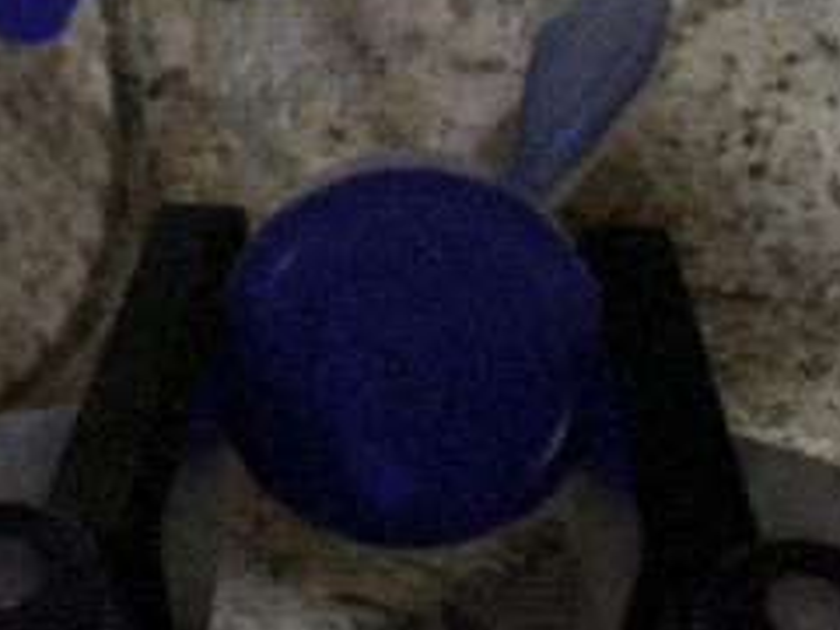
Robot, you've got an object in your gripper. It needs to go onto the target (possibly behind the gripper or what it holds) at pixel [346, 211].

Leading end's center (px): (410, 318)
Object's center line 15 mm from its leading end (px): (409, 363)
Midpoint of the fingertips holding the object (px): (409, 303)
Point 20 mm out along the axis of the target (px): (294, 328)
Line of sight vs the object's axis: 14°
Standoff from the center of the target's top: 15.4 mm
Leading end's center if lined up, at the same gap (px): (308, 297)
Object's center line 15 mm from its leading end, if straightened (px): (376, 430)
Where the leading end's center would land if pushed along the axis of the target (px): (437, 228)

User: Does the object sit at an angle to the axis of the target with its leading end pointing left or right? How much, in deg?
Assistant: 2° left

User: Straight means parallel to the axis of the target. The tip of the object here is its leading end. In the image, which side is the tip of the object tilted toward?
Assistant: Left

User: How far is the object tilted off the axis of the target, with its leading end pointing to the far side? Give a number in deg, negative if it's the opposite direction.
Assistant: +26
